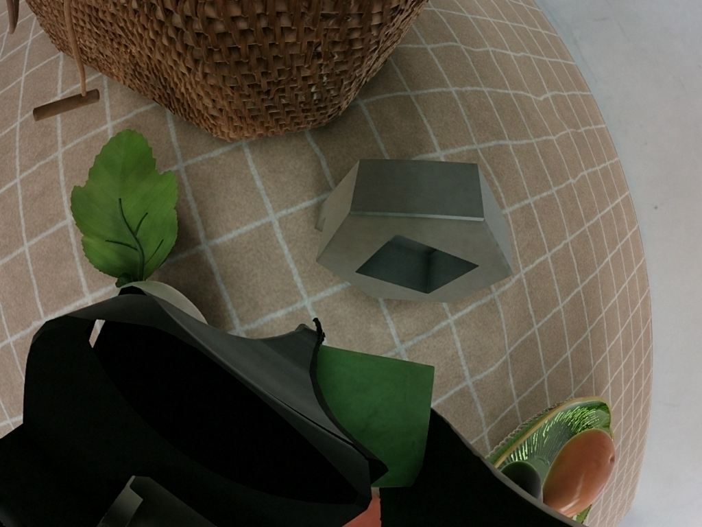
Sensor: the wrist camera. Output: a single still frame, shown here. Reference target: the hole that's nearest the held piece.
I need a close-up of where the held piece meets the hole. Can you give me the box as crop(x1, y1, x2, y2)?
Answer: crop(170, 60, 570, 460)
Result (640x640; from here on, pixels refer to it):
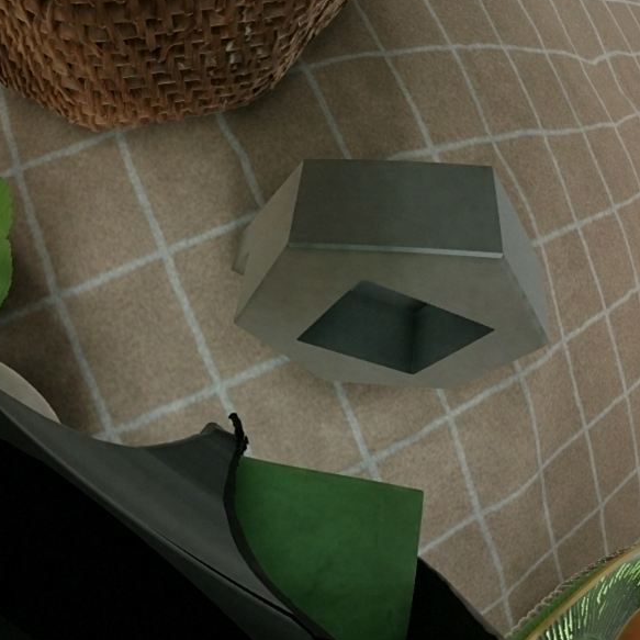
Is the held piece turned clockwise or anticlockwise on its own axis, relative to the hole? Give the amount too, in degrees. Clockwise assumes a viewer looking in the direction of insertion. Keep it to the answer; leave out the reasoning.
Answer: 0°
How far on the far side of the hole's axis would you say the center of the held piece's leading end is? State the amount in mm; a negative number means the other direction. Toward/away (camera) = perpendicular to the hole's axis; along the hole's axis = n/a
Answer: -17.4
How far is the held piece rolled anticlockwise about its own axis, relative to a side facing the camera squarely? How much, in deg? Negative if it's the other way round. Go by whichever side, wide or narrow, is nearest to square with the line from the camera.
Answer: -20
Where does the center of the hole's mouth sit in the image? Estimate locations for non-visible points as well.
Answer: (391, 335)
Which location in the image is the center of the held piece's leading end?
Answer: (294, 478)
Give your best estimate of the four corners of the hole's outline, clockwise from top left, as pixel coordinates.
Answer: (295, 340), (360, 278), (496, 329), (412, 375)
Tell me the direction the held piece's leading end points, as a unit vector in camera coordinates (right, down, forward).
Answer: [0.15, -0.89, 0.44]
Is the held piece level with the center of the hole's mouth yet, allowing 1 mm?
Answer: No
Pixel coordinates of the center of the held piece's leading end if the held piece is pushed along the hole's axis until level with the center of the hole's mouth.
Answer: (321, 291)
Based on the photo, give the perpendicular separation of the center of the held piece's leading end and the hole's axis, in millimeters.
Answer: 24.1
